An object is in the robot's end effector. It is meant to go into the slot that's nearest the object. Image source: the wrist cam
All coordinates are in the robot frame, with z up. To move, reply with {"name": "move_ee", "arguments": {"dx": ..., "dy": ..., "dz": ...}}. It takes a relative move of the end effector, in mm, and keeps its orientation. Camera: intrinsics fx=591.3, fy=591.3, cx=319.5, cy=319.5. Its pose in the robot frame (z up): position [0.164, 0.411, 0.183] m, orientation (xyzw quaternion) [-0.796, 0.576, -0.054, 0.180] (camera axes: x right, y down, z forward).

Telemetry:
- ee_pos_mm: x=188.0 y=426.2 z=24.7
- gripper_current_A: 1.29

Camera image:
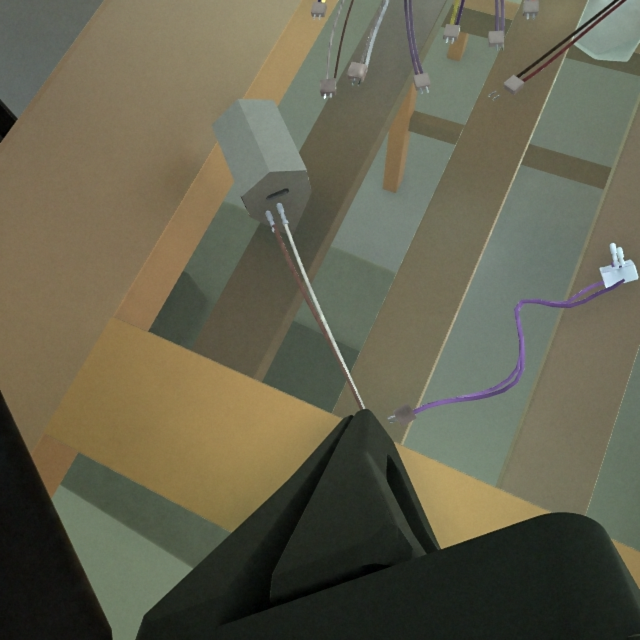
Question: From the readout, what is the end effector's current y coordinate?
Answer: 426.2
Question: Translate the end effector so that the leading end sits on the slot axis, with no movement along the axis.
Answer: {"name": "move_ee", "arguments": {"dx": 2.0, "dy": -2.2, "dz": 0.0}}
